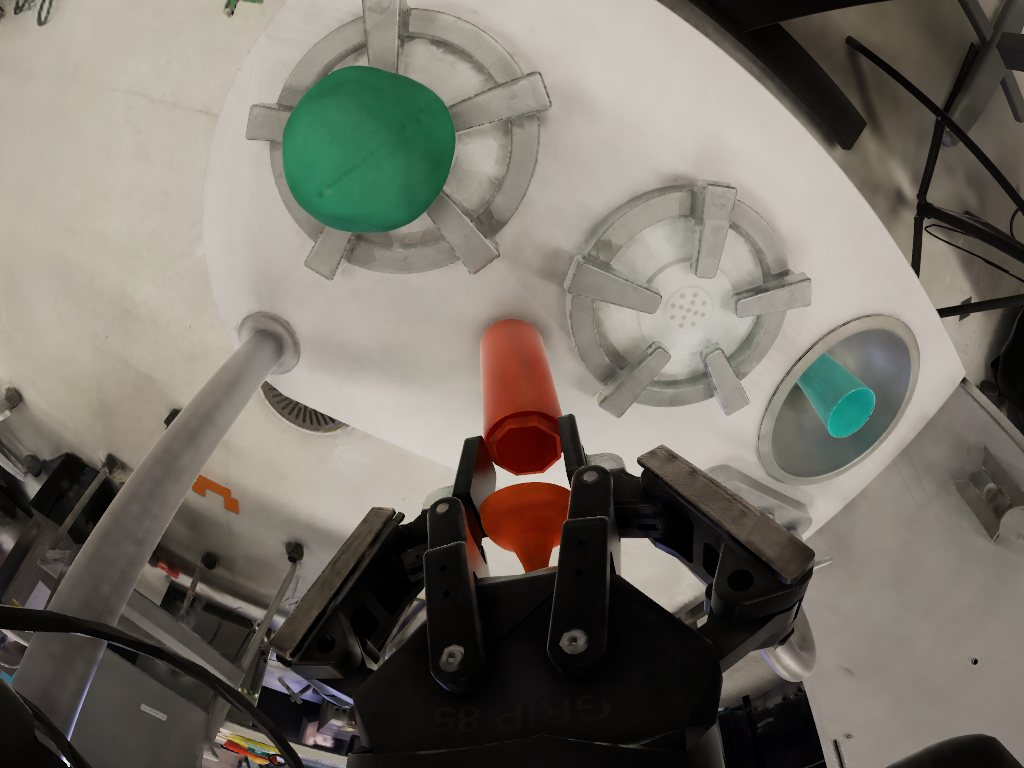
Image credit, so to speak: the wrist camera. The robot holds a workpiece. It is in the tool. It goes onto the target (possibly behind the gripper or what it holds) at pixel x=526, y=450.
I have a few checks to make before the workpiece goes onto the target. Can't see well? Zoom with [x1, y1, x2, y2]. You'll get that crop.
[410, 370, 640, 600]
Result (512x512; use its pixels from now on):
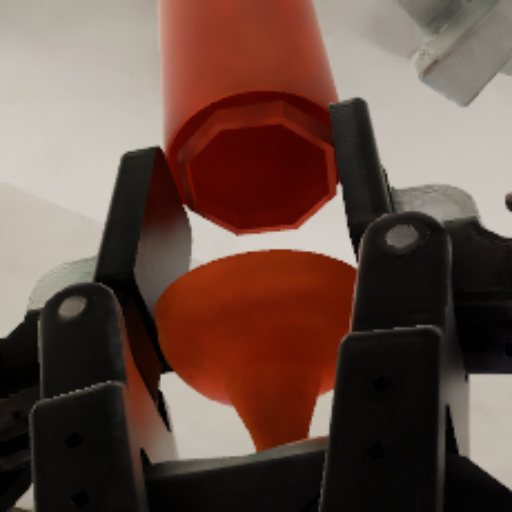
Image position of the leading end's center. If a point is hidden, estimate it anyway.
(265, 314)
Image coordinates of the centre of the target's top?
(258, 179)
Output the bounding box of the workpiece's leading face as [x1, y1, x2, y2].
[152, 246, 377, 370]
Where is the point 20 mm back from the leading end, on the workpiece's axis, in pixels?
(273, 426)
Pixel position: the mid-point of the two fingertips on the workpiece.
(255, 166)
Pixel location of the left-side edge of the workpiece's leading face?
(153, 320)
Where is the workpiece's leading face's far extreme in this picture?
(267, 370)
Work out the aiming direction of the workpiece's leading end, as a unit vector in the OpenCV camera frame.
[-0.04, -0.64, 0.77]
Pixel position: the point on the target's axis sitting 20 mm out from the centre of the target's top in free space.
(262, 261)
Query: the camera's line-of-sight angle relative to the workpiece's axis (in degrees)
56°
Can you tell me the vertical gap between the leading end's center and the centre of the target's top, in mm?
30.6 mm
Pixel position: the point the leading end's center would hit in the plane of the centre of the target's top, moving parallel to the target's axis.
(259, 182)
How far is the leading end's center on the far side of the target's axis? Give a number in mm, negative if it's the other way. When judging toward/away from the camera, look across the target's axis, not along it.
0.8
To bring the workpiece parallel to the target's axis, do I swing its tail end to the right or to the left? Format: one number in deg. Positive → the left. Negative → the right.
1
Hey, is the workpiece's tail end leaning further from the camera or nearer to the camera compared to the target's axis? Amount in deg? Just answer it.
further, 6°
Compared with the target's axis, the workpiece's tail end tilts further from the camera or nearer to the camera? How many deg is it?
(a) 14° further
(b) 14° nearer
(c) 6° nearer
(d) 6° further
d
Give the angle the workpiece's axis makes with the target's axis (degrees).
6°
